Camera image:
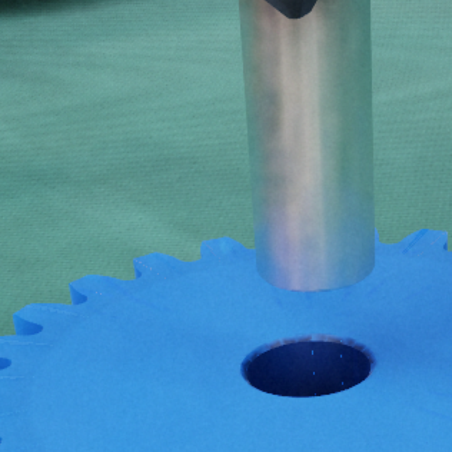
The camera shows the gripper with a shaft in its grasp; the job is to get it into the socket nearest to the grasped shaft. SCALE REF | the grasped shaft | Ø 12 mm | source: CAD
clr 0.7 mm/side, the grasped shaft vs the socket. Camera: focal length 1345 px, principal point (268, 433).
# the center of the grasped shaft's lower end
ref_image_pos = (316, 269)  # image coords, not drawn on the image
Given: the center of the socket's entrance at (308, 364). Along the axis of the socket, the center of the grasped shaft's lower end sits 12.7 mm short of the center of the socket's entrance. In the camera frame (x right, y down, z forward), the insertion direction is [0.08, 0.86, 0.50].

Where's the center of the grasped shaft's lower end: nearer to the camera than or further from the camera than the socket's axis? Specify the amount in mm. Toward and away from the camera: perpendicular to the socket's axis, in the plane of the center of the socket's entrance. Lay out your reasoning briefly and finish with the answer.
Bottom at (316, 269), socket at (308, 364)
Gap along the axis ≈ 12.7 mm
Pushed straight in, it lands at (322, 379)
Its miss has a component of 16.0 px nearer to the camera
Scale that way ≈ 4.36 px/mm
Offset = 16.0 / 4.36 = 3.7 mm
Answer: Nearer, 3.7 mm
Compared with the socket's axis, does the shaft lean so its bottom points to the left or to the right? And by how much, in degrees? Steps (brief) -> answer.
Bottom at (316, 269)
20 mm back along its center line: (307, 73)
If it were straight, that would be at (303, 72)
The difference has a component of 3.8 px to the right
At about 10.67 px/mm, that's 3.8 / 10.67 = 0.4 mm
Its top leans asin(0.4 / 20) = 1° that way, so its bottom points to the left
Answer: Left, 1°
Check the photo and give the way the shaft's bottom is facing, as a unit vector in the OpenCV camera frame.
[0.06, 0.86, 0.52]
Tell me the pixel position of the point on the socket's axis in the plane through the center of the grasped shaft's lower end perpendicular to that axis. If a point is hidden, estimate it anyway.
(300, 256)
